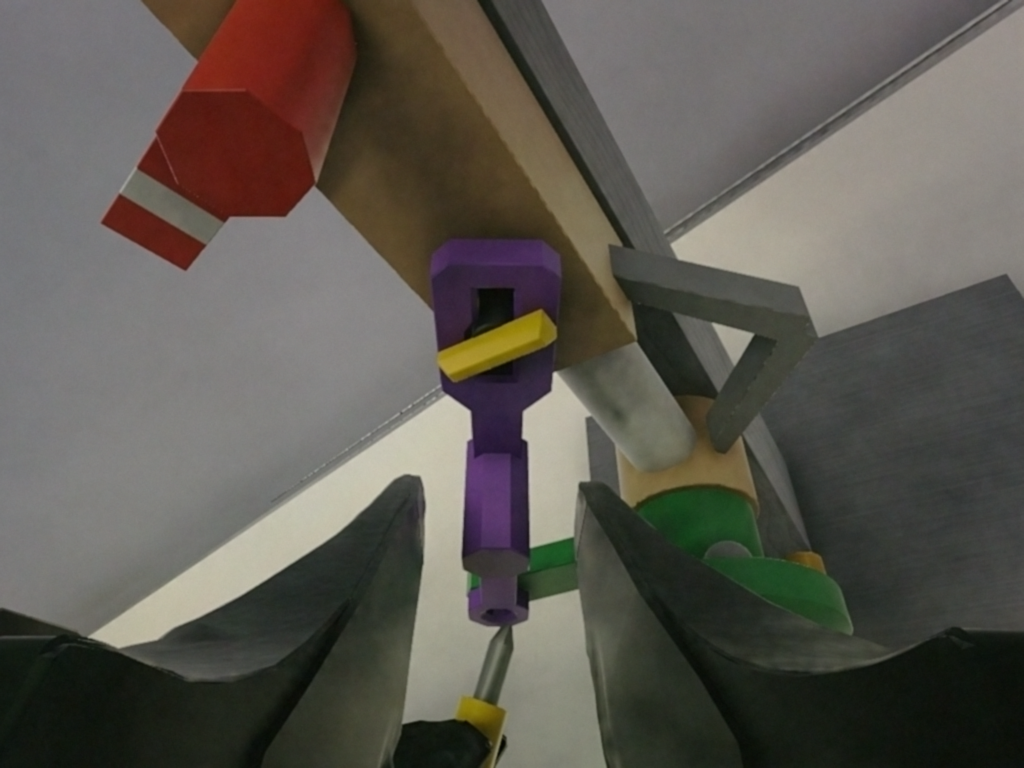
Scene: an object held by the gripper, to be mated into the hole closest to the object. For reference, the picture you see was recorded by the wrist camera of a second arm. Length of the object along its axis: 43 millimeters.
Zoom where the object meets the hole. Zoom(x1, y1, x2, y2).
zoom(410, 540, 590, 720)
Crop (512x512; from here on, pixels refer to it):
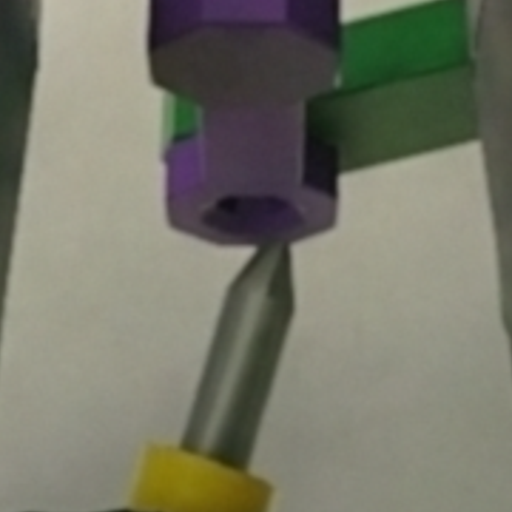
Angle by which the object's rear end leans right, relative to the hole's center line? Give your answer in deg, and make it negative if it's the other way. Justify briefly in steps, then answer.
Leading end at (278, 240)
20 mm back along its center line: (219, 442)
If it were straight, that would be at (280, 444)
The difference has a component of 61.4 px left
At about 10.23 px/mm, that's 61.4 / 10.23 = 6.0 mm
Its rear end leans asin(6.0 / 20) = 17° that way, so its leading end points right
So: -17
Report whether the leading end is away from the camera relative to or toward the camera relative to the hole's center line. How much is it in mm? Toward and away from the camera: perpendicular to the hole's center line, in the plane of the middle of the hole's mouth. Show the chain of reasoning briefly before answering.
Leading end at (278, 240), hole at (251, 214)
Gap along the axis ≈ 2.3 mm
Pushed straight in, it lands at (278, 219)
Its miss has a component of 4.6 px away from the camera
Scale that way ≈ 3.78 px/mm
Offset = 4.6 / 3.78 = 1.2 mm
So: 1.2 mm away
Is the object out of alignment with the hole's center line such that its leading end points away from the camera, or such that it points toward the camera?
toward
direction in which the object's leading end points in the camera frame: [0.29, -0.85, 0.45]
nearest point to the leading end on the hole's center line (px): (251, 236)
